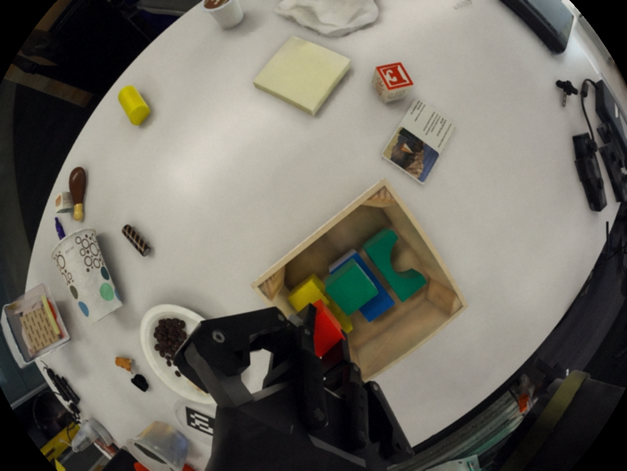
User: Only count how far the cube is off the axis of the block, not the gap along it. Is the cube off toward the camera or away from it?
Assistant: toward
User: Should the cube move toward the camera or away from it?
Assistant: away
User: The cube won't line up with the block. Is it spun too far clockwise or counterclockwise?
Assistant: It's spun 4° too far clockwise.
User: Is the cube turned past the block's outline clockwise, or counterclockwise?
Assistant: clockwise
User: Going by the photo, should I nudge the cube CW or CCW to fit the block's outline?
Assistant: Nudge it 4° CCW.
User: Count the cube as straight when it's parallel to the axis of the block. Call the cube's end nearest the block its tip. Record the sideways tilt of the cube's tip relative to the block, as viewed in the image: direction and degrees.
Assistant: Left, 6°
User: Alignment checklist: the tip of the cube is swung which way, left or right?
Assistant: left
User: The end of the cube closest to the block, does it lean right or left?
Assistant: It leans left.
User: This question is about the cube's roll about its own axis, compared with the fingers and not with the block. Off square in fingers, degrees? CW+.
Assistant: +12°
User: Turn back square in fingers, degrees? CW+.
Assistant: -12°
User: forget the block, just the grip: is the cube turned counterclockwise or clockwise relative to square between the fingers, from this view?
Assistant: clockwise
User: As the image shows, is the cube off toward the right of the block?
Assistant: No
